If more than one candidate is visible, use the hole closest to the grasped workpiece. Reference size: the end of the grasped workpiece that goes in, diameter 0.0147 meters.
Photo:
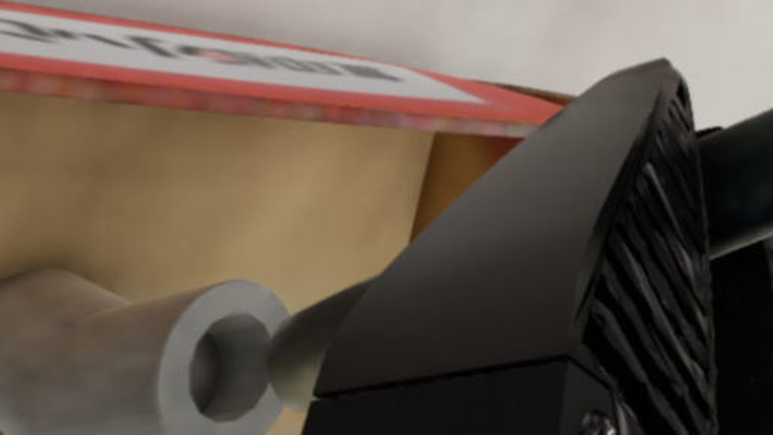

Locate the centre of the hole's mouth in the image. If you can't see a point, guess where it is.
[233, 366]

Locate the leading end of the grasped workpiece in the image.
[295, 364]

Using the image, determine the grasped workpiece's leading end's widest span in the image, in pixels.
98 px

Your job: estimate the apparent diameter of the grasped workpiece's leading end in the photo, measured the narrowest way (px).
71 px

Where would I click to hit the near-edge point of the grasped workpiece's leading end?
[258, 371]

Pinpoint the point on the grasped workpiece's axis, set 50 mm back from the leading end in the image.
[589, 245]

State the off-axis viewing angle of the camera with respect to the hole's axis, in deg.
40°

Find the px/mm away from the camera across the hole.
5.5

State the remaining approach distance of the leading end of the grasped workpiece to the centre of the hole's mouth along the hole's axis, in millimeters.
20 mm

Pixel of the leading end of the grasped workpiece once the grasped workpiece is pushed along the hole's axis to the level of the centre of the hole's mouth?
[193, 384]

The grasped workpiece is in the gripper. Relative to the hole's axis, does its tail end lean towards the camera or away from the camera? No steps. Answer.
Away

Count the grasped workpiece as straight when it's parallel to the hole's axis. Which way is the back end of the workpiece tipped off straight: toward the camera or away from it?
The back end is tipped away from the camera.

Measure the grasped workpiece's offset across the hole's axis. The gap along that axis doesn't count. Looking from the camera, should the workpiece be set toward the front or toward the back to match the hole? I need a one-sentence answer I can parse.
It should be set toward the back.

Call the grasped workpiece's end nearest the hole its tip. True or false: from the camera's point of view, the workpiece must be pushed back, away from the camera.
True

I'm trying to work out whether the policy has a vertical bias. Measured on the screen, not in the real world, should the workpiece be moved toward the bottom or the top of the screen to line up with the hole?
Top

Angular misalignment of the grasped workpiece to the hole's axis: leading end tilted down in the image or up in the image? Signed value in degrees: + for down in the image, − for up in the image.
9

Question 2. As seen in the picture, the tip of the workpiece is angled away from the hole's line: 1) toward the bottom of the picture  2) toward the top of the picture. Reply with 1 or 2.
1

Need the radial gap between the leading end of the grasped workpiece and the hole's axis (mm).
7 mm

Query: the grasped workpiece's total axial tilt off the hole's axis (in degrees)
9°
